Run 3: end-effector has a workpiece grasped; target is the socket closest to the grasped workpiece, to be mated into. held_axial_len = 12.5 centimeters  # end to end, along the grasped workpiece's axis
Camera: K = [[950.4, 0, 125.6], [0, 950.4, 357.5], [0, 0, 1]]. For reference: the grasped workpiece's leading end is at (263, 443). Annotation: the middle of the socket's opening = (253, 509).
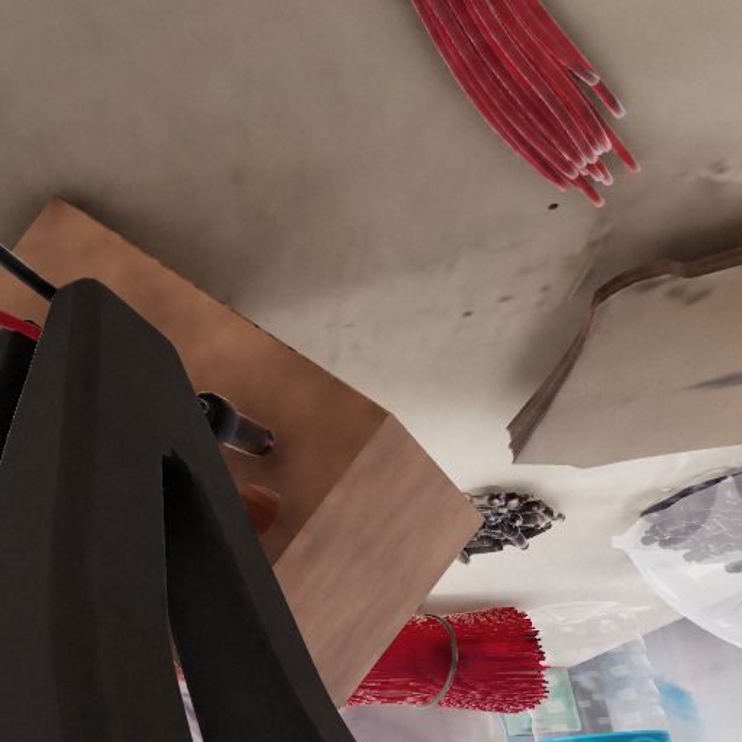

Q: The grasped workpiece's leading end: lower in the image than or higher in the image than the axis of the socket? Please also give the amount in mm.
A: Higher, 7.5 mm
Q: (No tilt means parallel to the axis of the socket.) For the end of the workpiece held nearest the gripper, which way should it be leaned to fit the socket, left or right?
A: right
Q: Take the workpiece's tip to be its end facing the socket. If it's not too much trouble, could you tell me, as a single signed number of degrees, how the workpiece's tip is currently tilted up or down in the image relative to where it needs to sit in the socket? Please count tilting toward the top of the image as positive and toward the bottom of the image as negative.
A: +4°
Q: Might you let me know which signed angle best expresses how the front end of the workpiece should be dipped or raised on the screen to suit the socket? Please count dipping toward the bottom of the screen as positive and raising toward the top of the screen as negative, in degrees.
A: +4°
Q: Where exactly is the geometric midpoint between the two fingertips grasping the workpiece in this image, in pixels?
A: (85, 333)
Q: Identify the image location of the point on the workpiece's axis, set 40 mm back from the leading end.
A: (59, 345)
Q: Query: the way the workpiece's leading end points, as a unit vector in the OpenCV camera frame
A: [0.56, 0.28, 0.78]
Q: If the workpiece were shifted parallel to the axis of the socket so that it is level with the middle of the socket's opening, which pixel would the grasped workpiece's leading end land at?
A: (268, 447)
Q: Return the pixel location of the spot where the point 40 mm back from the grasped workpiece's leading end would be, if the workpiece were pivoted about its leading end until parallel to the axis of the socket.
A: (88, 312)
